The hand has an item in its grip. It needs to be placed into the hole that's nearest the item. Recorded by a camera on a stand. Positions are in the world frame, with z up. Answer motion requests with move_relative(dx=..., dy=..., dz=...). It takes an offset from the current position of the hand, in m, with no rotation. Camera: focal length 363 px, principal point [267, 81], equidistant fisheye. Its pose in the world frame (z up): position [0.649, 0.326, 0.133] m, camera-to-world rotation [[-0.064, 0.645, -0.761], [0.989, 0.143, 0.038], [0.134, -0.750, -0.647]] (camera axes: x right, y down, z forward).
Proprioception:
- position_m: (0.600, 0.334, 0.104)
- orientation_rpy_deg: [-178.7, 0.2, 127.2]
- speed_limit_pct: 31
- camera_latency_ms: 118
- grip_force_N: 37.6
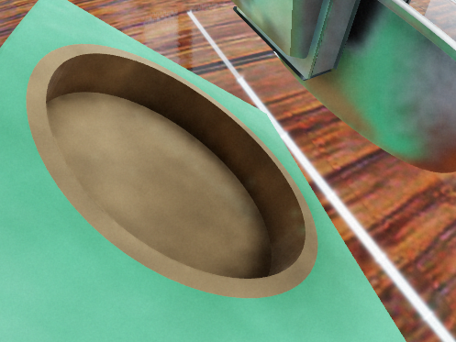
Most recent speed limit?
31%
